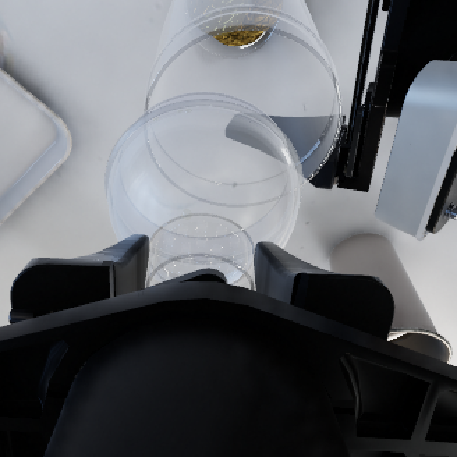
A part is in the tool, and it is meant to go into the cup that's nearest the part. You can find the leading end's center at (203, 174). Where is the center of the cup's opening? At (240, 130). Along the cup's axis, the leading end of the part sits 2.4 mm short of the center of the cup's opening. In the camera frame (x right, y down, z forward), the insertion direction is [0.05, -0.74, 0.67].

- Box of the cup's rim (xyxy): [146, 30, 339, 204]
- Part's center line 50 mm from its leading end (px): (201, 247)
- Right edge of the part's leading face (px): (290, 171)
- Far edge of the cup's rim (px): (238, 205)
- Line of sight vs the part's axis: 33.9 degrees
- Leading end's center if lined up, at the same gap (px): (240, 133)
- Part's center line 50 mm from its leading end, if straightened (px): (200, 249)
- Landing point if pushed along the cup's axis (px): (203, 171)

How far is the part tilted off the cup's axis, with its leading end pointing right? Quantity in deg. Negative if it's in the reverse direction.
-0.2

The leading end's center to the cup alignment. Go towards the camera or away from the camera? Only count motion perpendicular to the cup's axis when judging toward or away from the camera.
Towards

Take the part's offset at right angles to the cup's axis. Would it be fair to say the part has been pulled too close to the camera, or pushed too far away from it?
pushed

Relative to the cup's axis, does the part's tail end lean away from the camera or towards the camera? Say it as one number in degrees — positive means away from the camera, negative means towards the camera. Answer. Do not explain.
-1.1

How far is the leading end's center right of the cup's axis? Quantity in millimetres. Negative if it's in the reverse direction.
-17
